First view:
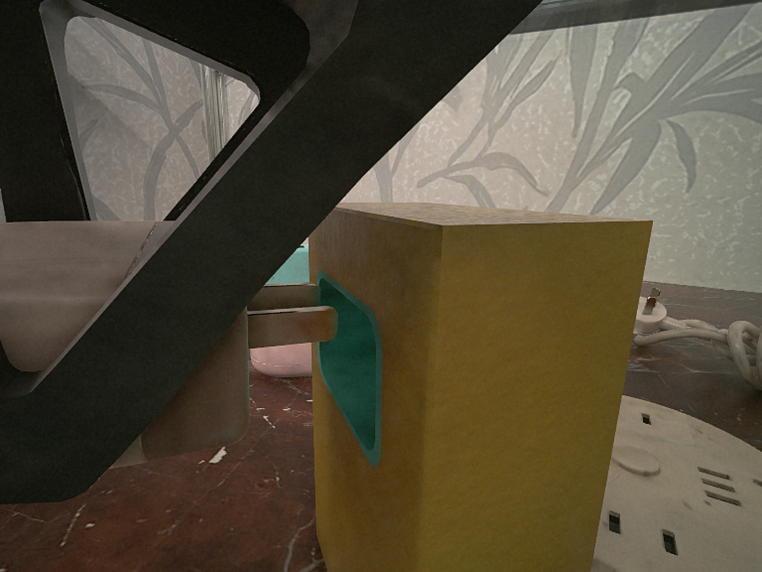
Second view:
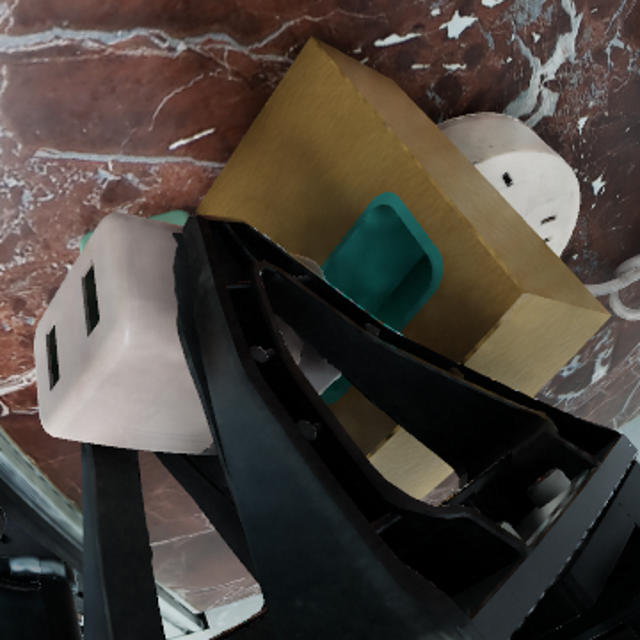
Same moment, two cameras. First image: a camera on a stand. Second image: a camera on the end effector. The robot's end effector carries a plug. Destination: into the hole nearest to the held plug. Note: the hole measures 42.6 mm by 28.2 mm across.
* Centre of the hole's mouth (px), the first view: (341, 352)
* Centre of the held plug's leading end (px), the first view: (328, 308)
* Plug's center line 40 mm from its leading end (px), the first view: (75, 327)
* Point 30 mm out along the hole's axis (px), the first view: (196, 373)
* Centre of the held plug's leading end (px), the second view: (337, 367)
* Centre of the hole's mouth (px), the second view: (355, 299)
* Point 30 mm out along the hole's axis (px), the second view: (248, 273)
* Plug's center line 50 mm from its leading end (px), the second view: (127, 338)
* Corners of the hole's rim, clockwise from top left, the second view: (383, 194), (441, 274), (327, 403), (286, 318)
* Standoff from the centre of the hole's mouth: 5.4 mm
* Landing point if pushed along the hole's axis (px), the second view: (355, 369)
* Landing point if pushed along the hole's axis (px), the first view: (354, 306)
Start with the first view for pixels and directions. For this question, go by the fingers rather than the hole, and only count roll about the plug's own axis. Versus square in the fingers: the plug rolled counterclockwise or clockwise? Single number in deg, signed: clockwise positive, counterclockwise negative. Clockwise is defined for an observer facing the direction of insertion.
2
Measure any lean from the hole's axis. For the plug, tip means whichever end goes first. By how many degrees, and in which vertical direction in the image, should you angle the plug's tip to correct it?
2° up
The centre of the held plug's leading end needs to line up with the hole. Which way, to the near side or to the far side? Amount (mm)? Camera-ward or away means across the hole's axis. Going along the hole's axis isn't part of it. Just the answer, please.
Far side, 13.7 mm
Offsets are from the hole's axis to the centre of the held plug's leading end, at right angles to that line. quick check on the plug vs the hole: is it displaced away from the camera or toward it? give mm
toward the camera, 13.7 mm
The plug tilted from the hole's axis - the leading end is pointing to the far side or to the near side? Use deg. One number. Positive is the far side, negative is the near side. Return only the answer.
1
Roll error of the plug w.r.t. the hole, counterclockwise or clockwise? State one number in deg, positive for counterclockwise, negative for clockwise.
-7
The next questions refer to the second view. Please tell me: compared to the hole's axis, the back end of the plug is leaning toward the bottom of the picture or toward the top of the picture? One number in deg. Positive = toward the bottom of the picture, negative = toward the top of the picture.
1
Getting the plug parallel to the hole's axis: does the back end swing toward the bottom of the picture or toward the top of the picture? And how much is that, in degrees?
Up, 1°
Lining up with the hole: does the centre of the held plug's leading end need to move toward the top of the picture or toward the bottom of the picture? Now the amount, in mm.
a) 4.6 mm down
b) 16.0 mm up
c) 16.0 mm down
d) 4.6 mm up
b
